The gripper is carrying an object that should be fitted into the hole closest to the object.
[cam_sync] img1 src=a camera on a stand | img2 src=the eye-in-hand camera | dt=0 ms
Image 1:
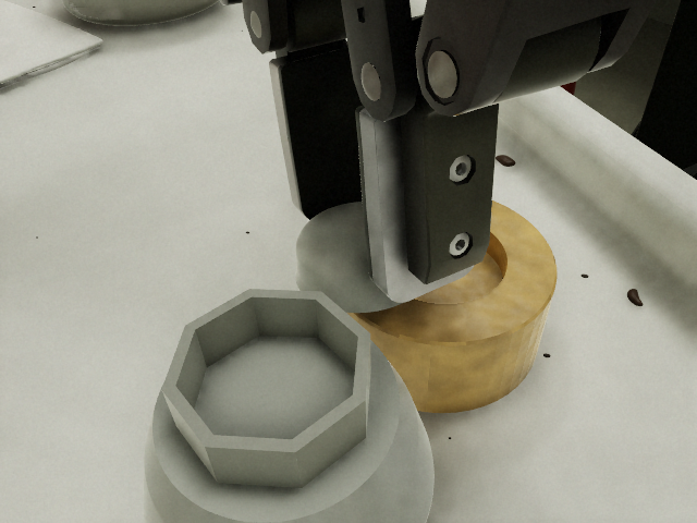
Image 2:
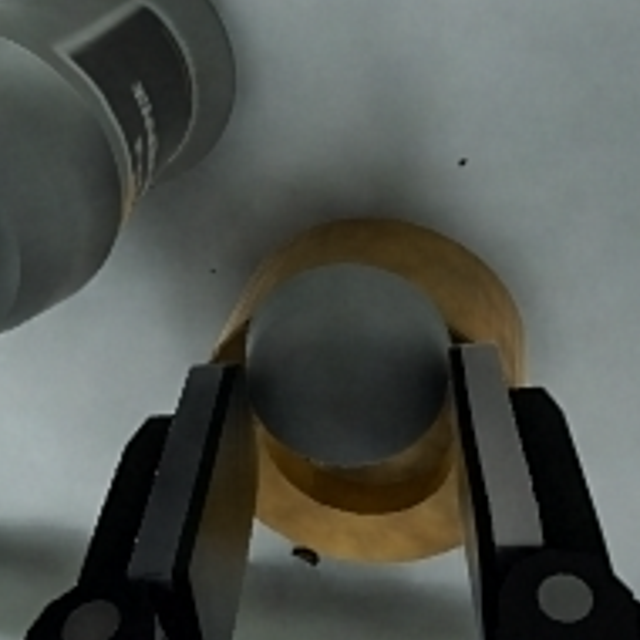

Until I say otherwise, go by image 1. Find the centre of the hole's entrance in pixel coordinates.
(440, 255)
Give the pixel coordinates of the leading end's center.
(362, 268)
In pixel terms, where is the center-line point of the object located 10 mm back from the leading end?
(359, 230)
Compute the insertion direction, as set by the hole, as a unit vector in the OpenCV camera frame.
[0.03, 0.73, 0.68]
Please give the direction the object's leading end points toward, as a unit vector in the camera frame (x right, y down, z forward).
[0.08, 0.81, 0.58]
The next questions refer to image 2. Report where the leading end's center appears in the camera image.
(348, 351)
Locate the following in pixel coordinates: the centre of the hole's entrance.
(357, 439)
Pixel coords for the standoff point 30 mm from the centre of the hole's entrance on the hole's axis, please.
(320, 600)
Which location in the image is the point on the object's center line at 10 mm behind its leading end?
(346, 397)
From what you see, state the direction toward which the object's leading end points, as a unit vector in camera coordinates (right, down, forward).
[0.03, -0.39, 0.92]
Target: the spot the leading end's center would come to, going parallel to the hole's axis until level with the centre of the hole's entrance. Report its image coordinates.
(353, 333)
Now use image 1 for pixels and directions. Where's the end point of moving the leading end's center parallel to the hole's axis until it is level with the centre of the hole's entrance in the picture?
(363, 283)
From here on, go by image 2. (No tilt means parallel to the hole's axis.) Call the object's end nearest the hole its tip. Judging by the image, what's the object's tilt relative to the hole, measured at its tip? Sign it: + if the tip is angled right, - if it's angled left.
-7.8°
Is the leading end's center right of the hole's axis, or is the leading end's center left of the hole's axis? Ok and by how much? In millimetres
Left, 5 mm
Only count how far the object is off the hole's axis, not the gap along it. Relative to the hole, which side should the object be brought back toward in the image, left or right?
Right
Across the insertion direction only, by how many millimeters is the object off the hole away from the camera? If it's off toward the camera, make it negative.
-20 mm
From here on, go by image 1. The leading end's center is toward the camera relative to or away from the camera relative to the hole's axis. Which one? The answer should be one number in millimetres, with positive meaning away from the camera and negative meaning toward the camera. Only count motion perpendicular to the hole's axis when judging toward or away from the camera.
-10
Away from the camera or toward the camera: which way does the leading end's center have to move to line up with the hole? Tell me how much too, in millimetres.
Away, 10 mm
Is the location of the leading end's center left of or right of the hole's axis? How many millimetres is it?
Left, 17 mm
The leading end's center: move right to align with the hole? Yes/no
Yes
